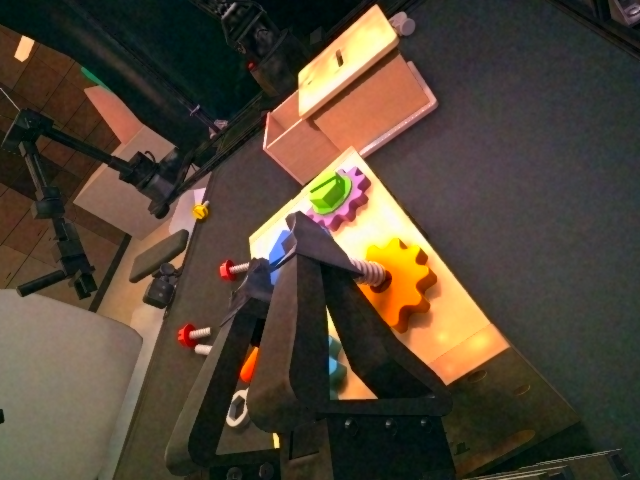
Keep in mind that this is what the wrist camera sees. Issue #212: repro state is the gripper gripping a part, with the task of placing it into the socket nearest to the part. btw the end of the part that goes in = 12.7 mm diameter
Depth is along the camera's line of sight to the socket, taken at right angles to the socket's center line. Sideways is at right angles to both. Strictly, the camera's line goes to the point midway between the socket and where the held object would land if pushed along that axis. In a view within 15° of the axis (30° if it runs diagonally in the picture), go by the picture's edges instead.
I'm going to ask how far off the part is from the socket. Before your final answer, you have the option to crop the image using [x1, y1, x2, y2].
[330, 240, 430, 340]
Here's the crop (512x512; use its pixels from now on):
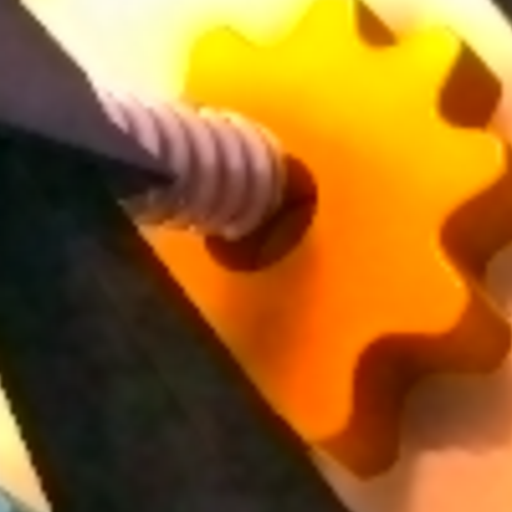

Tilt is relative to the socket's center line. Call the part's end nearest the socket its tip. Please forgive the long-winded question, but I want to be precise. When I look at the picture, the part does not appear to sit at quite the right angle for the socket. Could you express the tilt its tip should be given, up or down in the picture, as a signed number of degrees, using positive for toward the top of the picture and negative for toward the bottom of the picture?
-20°

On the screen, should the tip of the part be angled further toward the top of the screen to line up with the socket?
No

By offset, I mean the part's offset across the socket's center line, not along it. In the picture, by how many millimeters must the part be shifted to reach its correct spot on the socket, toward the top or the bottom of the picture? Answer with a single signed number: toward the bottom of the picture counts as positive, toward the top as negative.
+2.3 mm

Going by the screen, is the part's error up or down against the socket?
The error is up on the screen.
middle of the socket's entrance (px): (258, 212)
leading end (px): (247, 173)
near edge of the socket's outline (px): (296, 245)
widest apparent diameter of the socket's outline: 132 px
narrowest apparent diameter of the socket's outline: 98 px
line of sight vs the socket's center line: 43°
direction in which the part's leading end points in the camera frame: [0.75, 0.17, 0.64]
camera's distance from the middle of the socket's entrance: 19.0 cm
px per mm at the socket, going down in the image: 9.8
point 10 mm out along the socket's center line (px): (204, 166)
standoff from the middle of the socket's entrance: 3.9 mm
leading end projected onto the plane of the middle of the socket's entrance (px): (268, 190)
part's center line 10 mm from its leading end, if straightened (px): (192, 125)
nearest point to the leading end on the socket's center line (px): (237, 194)
